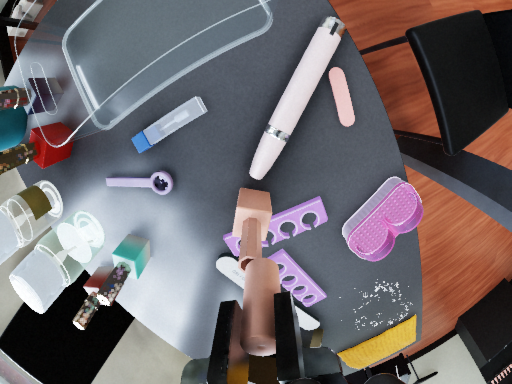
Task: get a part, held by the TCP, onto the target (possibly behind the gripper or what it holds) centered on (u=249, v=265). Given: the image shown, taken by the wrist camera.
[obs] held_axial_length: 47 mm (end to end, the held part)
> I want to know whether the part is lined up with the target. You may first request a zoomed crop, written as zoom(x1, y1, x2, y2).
zoom(200, 230, 320, 350)
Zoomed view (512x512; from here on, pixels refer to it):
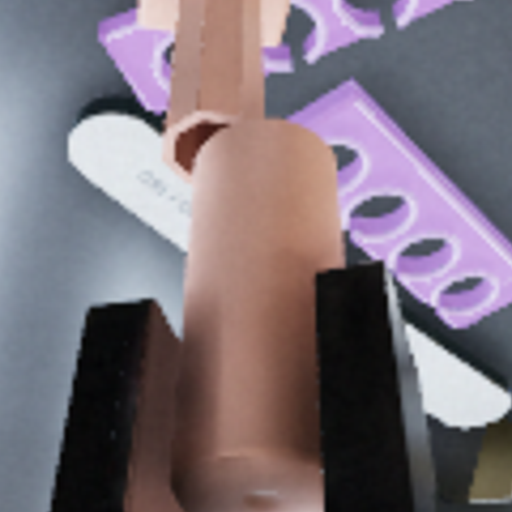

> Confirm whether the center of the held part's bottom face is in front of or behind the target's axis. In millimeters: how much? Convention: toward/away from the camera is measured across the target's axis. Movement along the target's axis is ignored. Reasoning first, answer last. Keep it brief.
Leading end at (265, 173), target at (212, 151)
Gap along the axis ≈ 4.2 mm
Pushed straight on, it lands at (265, 152)
Its miss has a component of 0.6 px away from the viewer
Scale that way ≈ 5.75 px/mm
Offset = 0.6 / 5.75 = 0.1 mm
=> behind, 0.1 mm

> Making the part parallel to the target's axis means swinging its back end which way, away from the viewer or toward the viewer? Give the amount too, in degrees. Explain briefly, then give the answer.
Leading end at (265, 173)
30 mm back along its center line: (264, 360)
If it were straight, that would be at (271, 364)
The difference has a component of 4.3 px toward the viewer
At about 5.56 px/mm, that's 4.3 / 5.56 = 0.8 mm
Its back end leans asin(0.8 / 30) = 2° that way, so its leading end points away from the viewer
=> away, 2°
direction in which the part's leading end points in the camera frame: [0.02, -0.36, 0.93]
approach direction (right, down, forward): [0.00, -0.38, 0.92]
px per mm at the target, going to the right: 7.8
